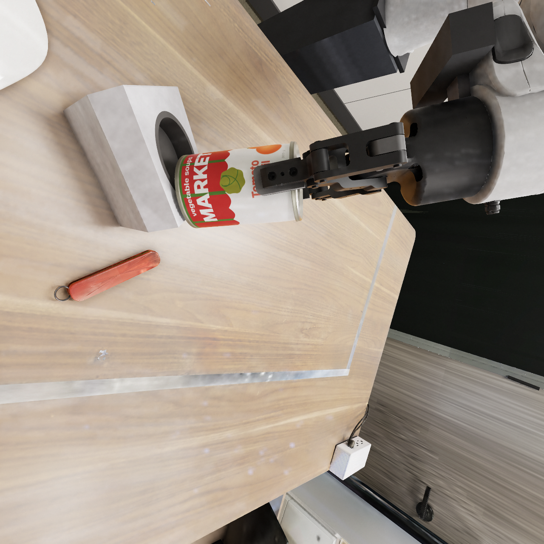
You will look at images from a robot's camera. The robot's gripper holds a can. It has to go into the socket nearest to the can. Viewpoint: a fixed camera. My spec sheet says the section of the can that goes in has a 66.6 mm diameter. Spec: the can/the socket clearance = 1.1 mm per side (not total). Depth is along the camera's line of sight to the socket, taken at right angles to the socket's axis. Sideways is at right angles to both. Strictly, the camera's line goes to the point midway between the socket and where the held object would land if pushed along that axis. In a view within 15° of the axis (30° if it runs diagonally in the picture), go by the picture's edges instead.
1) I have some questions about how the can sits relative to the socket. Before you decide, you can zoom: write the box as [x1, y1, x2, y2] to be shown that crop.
[100, 50, 340, 290]
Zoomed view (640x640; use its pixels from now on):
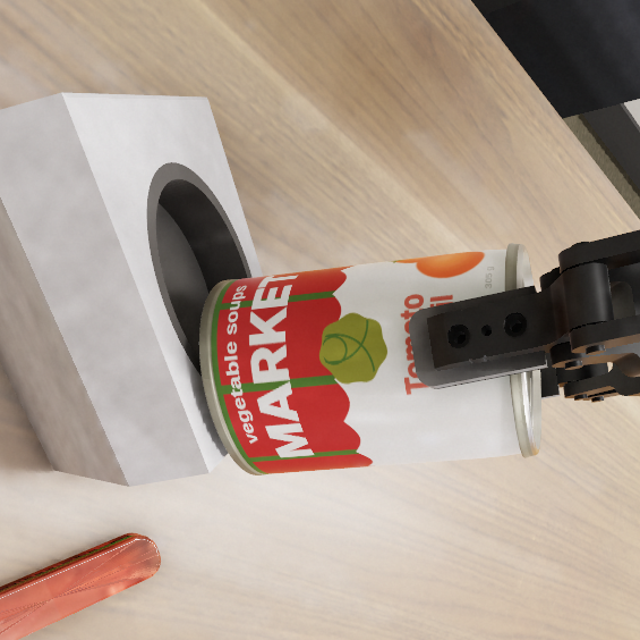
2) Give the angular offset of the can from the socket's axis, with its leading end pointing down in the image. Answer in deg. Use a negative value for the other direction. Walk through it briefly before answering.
Leading end at (245, 380)
50 mm back along its center line: (381, 367)
If it were straight, that would be at (380, 354)
The difference has a component of 12.5 px down in the image
At about 3.05 px/mm, that's 12.5 / 3.05 = 4.1 mm
Its tail end leans asin(4.1 / 50) = 5° that way, so its leading end points up in the image
=> -5
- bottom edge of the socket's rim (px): (241, 388)
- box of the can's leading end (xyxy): [198, 281, 282, 475]
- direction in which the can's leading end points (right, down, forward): [-0.98, 0.04, 0.18]
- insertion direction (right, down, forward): [-0.97, 0.13, 0.19]
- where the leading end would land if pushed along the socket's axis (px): (232, 383)
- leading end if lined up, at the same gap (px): (226, 285)
